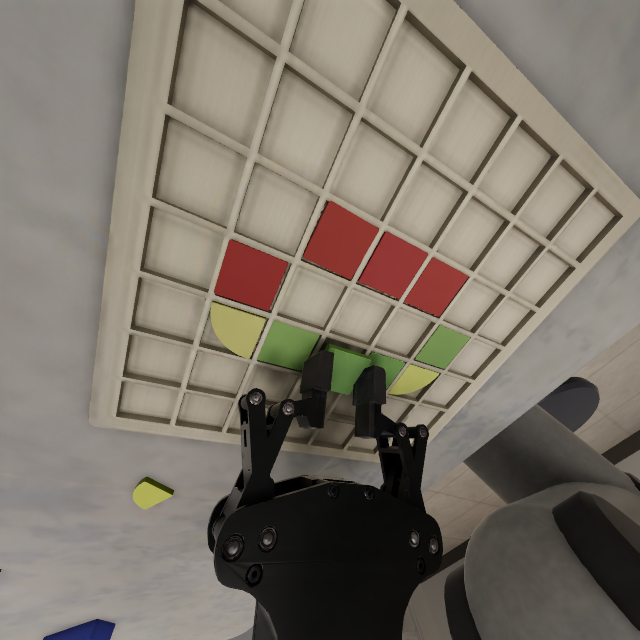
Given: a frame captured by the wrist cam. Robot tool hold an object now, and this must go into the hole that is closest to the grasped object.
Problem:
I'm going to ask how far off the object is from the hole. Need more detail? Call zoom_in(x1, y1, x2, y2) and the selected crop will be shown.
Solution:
zoom_in(260, 280, 390, 410)
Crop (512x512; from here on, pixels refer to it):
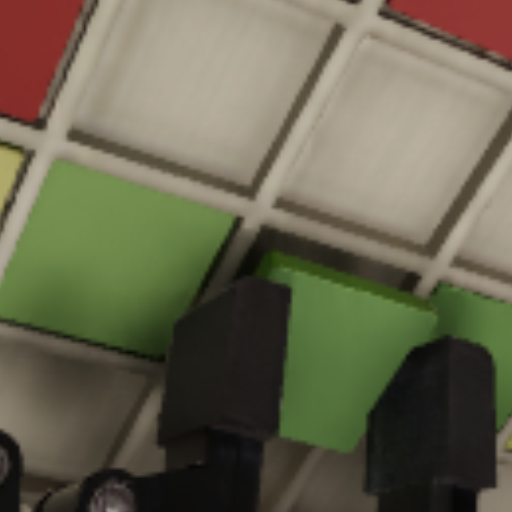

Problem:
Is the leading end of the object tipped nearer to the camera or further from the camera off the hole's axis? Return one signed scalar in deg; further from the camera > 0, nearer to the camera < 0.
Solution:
1

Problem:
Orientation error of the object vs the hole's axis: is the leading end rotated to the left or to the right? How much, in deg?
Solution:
1 degree left

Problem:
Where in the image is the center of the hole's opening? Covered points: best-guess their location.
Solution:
[302, 322]

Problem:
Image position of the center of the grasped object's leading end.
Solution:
[308, 348]

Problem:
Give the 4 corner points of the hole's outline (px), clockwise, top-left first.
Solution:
[261, 223], [424, 275], [338, 408], [181, 369]

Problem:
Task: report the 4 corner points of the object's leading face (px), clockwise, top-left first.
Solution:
[268, 248], [431, 300], [343, 435], [185, 396]

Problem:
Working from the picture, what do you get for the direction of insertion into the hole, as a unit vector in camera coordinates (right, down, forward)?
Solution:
[-0.17, -0.48, 0.86]

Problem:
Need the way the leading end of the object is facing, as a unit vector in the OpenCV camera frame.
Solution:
[-0.17, -0.47, 0.87]

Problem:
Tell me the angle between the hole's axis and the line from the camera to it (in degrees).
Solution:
41

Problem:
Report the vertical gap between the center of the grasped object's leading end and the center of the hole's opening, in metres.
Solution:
0.0074

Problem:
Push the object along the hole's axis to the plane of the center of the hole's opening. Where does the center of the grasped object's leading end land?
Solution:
[296, 315]
